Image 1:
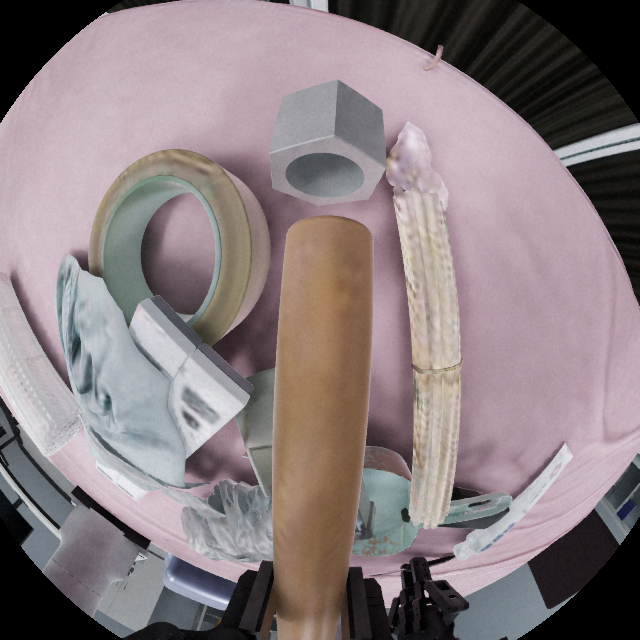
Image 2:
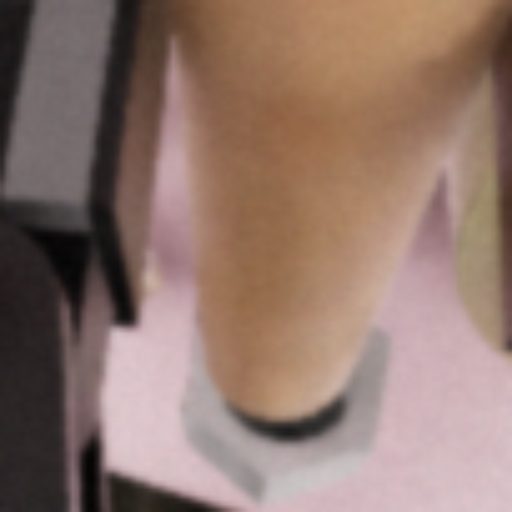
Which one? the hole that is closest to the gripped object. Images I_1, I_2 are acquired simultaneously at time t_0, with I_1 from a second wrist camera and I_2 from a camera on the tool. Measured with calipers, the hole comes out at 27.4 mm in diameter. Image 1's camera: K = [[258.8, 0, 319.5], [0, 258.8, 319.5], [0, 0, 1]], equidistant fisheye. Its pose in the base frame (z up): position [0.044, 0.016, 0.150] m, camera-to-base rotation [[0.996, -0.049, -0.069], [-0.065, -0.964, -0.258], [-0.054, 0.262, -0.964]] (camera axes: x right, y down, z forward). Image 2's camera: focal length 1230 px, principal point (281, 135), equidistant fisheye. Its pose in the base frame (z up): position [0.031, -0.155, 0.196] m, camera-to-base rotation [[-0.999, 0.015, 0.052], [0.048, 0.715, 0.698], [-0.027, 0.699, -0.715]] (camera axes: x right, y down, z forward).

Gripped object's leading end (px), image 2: (278, 347)
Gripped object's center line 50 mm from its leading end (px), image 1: (321, 401)
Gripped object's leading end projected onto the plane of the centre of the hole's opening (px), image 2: (271, 380)
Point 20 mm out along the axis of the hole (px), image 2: (295, 344)
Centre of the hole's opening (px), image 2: (288, 373)
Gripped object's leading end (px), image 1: (330, 234)
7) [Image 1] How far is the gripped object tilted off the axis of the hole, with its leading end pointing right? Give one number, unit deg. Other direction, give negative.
-1
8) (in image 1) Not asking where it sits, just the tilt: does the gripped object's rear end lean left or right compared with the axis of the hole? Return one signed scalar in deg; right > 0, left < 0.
1
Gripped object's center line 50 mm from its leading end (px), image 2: (292, 266)
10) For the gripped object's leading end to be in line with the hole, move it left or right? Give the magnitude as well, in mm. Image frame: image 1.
Left, 3.1 mm
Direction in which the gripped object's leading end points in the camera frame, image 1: [0.05, -0.99, 0.13]
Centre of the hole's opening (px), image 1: (324, 177)
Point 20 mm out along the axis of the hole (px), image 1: (320, 227)
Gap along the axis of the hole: 23.0 mm
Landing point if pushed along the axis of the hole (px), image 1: (333, 175)
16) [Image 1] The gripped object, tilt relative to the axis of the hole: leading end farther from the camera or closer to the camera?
Farther
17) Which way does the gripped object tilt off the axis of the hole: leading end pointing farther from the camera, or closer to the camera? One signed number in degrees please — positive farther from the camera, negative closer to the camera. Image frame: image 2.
3
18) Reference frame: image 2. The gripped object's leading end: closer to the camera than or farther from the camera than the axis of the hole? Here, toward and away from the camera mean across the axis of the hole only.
Closer
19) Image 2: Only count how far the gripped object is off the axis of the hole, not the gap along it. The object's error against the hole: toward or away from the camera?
Toward
